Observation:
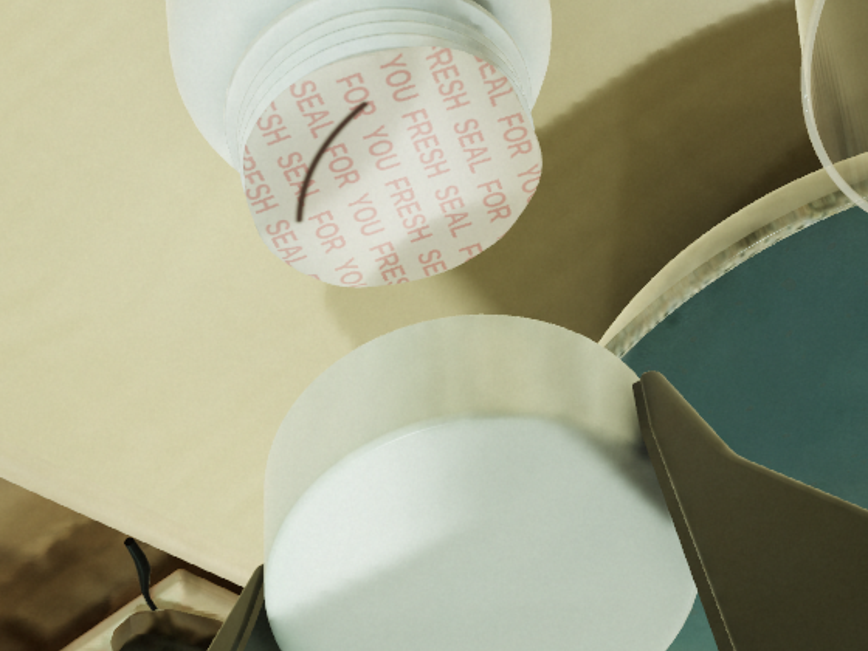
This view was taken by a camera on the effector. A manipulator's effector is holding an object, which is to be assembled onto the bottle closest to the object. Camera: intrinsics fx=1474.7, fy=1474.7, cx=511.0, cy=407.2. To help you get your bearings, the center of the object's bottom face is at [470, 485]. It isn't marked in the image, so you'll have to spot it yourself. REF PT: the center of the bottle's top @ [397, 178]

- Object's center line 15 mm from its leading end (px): [485, 578]
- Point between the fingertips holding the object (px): [485, 513]
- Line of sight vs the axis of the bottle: 41 degrees
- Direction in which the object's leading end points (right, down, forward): [-0.12, -0.58, 0.80]
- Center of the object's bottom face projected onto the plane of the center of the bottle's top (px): [414, 236]
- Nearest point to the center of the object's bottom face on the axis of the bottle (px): [453, 430]
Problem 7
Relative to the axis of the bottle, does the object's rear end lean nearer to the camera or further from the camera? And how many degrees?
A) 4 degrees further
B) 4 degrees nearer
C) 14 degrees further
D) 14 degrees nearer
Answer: D
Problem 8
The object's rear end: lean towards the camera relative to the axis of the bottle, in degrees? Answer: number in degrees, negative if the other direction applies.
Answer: 14
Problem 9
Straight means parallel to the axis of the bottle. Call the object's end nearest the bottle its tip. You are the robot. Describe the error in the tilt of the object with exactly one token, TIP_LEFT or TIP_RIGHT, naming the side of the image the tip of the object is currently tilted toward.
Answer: TIP_RIGHT
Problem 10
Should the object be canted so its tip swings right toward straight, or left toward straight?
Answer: Left
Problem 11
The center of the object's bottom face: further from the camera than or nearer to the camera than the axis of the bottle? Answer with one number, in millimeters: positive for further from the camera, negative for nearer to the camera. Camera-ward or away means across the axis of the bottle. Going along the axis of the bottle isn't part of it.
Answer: 9.9
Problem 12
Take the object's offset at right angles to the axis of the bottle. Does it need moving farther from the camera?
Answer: No.
